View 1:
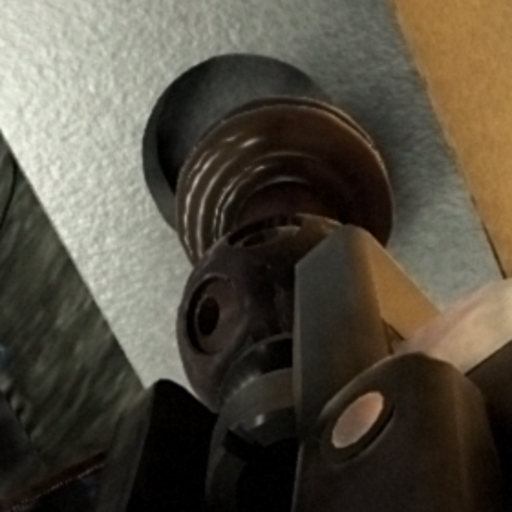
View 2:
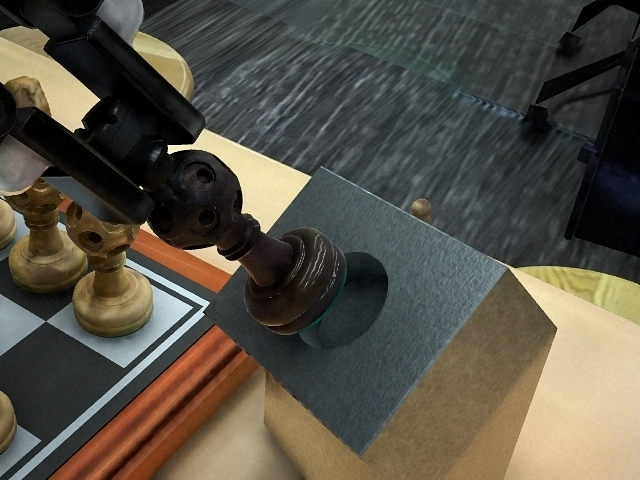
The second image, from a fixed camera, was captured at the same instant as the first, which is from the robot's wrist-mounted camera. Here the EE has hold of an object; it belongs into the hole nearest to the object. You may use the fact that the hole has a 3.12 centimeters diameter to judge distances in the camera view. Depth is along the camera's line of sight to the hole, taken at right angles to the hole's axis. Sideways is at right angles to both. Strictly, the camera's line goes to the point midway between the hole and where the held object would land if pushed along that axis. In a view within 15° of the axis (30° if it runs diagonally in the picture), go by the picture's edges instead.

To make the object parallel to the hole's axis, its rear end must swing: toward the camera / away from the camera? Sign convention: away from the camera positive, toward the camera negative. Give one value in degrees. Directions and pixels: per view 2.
-8
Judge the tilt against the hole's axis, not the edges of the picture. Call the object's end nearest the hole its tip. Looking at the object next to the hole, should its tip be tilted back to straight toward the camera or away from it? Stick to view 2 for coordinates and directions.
Its tip should be tilted back away from the camera.
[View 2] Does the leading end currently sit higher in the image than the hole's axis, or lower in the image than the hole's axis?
lower
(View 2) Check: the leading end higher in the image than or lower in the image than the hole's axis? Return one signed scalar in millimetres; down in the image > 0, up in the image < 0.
4.1
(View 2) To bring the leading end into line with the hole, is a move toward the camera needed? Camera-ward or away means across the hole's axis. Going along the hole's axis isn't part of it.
yes
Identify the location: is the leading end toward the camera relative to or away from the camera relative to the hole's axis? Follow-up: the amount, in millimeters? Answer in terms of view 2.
5.6 mm away
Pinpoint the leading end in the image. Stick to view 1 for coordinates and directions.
(283, 196)
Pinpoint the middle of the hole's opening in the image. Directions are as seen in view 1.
(246, 161)
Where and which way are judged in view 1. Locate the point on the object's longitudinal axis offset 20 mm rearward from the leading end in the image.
(287, 246)
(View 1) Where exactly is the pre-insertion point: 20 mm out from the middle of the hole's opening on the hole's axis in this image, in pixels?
(232, 189)
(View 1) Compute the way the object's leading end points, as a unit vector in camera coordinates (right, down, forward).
[-0.08, -0.51, 0.86]
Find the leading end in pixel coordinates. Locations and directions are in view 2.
(307, 289)
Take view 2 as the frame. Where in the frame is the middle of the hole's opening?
(340, 299)
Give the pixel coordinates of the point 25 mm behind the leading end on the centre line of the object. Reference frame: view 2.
(247, 243)
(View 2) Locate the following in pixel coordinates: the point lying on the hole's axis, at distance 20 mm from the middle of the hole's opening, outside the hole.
(300, 264)
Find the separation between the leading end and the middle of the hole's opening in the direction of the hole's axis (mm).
6.9
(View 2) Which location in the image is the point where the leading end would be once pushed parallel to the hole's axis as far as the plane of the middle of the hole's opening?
(320, 301)
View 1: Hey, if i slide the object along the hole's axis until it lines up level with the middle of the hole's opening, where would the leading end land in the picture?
(285, 186)
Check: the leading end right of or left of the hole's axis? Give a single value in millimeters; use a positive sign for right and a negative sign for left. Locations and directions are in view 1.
5.9
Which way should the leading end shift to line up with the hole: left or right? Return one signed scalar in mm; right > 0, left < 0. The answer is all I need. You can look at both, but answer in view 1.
-5.9
